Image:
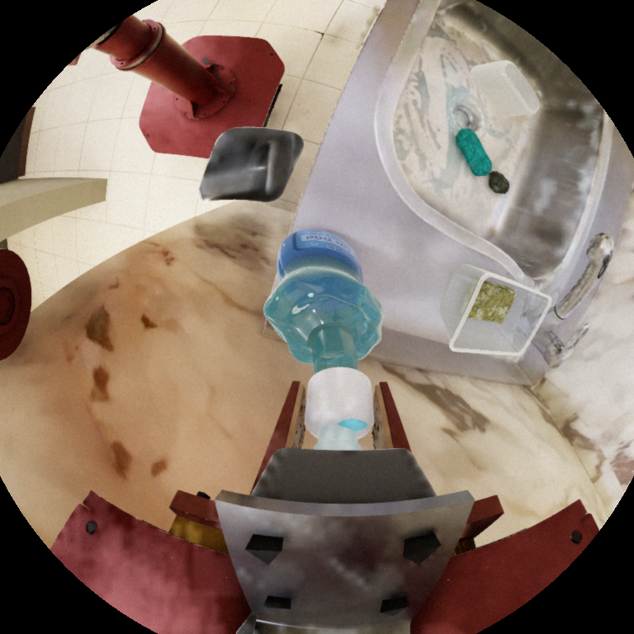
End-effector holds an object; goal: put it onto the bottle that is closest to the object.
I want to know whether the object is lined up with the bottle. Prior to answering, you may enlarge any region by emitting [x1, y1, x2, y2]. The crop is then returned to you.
[260, 290, 410, 440]
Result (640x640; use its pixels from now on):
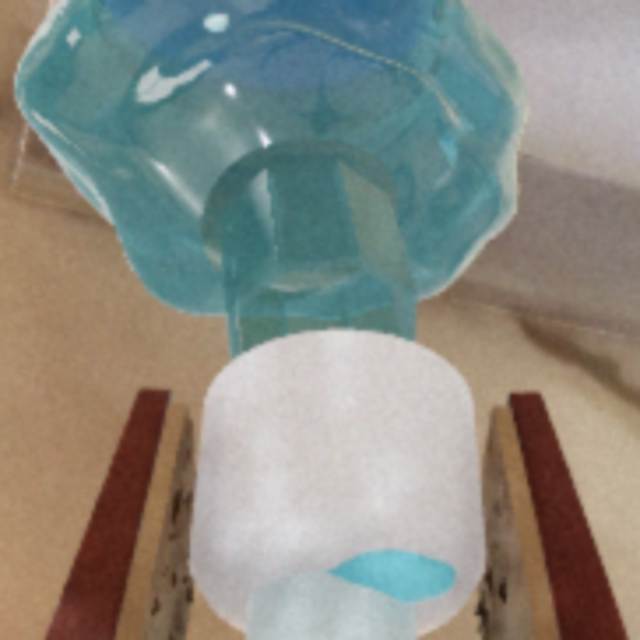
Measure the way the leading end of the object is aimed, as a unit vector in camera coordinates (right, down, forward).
[0.06, -0.59, 0.81]
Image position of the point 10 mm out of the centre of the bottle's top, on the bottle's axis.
(332, 389)
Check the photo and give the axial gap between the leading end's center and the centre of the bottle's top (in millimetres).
15.1 mm
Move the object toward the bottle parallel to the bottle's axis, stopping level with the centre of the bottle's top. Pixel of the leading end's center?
(323, 329)
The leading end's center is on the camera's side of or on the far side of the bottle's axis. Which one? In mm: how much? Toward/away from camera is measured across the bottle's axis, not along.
camera's side, 0.5 mm
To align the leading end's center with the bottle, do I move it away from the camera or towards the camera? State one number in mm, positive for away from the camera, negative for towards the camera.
0.5
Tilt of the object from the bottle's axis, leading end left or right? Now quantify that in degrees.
right, 8°
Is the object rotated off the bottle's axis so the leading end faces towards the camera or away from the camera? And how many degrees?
towards, 3°
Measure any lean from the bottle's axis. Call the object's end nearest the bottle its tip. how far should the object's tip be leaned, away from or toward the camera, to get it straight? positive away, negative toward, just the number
+3°
